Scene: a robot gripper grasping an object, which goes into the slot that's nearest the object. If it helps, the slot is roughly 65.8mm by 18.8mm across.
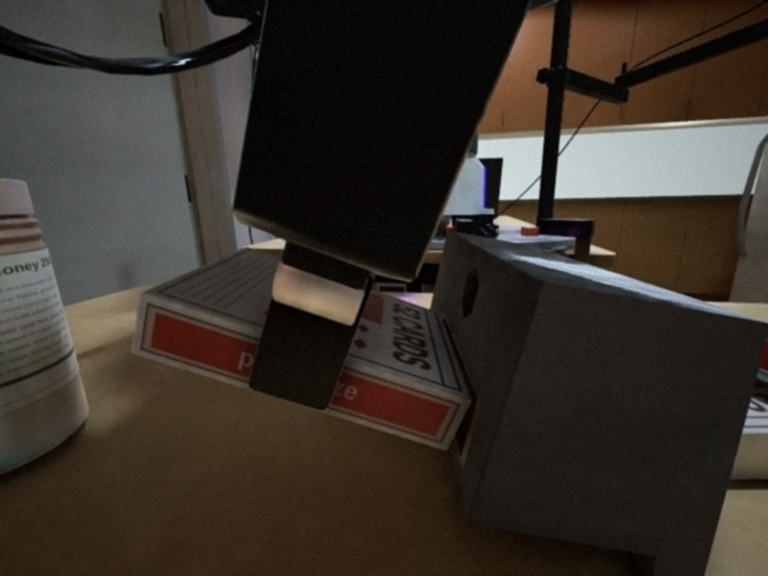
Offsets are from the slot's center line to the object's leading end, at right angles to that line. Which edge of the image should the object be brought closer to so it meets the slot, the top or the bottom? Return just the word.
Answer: bottom
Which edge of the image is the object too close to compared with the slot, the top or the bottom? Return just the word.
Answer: top
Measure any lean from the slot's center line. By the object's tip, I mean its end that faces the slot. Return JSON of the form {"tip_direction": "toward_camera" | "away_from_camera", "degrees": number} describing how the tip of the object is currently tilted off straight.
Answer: {"tip_direction": "away_from_camera", "degrees": 5}
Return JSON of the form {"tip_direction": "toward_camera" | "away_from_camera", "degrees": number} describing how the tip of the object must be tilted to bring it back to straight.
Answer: {"tip_direction": "toward_camera", "degrees": 5}
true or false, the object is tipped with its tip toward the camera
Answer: false
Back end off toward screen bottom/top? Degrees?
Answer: Toward screen top, 8°
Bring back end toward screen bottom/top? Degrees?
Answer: Toward screen bottom, 8°
